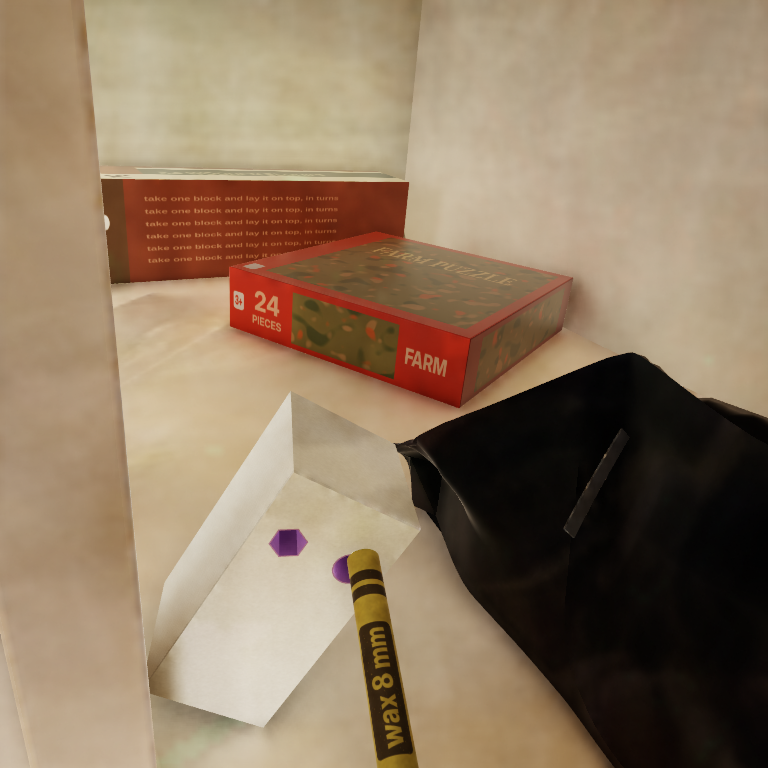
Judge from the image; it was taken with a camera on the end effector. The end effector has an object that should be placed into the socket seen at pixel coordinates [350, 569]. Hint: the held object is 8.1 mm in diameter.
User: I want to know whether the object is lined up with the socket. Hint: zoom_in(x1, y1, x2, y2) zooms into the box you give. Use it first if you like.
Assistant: zoom_in(190, 400, 490, 700)
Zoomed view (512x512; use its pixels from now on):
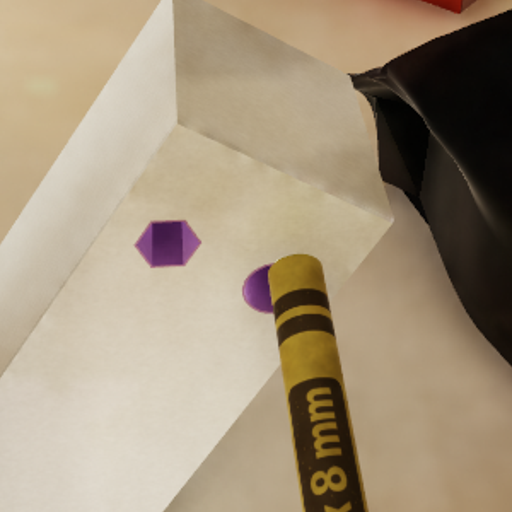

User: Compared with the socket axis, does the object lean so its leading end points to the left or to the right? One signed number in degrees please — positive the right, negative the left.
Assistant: 0

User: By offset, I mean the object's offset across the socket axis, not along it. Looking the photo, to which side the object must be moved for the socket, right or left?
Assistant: Left

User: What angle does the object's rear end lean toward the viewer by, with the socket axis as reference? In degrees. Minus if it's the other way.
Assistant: -15

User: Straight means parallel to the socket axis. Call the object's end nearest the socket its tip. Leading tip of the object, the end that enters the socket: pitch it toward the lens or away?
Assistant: Away

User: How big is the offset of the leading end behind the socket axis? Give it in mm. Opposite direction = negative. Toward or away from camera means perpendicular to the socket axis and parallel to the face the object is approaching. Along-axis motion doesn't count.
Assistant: -14.2

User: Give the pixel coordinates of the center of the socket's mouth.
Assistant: (274, 288)

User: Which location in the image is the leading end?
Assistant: (294, 268)

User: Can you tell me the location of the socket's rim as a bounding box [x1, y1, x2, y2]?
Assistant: [244, 264, 304, 311]

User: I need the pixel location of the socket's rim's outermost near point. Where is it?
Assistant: (270, 265)

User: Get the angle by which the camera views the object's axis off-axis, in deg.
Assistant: 56°

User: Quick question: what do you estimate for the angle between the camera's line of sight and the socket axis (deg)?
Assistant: 42°

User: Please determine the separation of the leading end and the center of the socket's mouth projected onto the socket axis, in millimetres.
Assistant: 12.4 mm

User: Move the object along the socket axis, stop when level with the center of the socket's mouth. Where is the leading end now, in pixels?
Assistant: (285, 216)
